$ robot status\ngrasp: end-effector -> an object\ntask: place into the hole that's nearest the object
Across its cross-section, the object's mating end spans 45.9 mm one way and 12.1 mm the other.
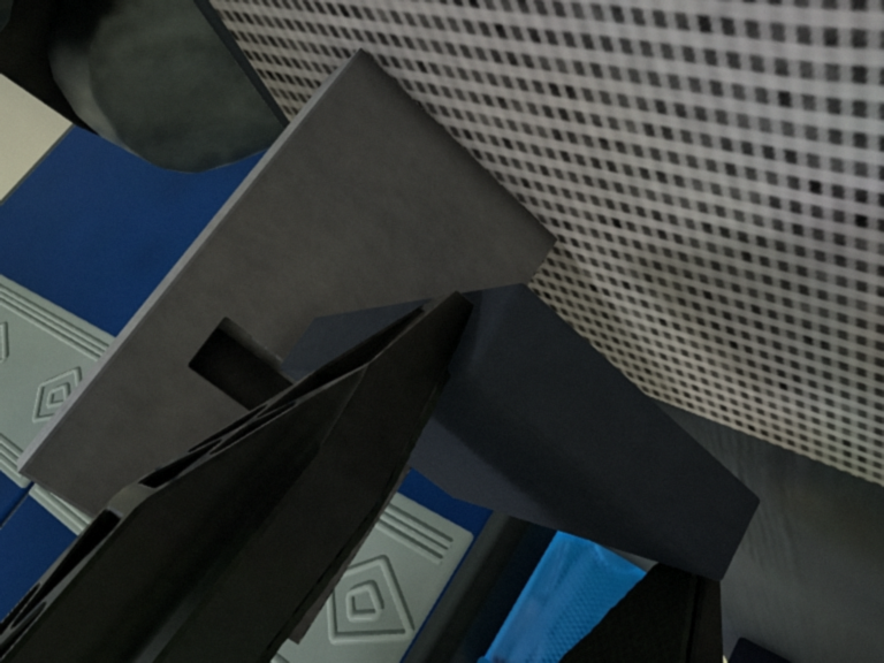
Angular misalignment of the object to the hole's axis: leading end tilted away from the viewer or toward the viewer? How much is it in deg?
0.5° away
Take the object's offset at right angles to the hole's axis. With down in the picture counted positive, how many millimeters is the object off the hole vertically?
-1.6 mm
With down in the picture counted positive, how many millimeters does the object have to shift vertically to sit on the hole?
1.6 mm
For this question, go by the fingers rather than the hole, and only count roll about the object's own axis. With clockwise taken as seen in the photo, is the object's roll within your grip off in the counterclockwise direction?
Yes
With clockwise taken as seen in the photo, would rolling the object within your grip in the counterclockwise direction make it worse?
Yes
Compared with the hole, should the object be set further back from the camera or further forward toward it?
Further forward
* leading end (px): (386, 410)
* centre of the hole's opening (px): (293, 405)
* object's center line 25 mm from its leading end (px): (445, 419)
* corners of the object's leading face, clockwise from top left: (314, 315), (483, 448), (453, 498), (277, 368)
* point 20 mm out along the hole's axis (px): (324, 409)
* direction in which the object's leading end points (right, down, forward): [-0.45, 0.02, 0.89]
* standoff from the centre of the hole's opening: 26.9 mm
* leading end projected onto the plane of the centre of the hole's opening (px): (338, 404)
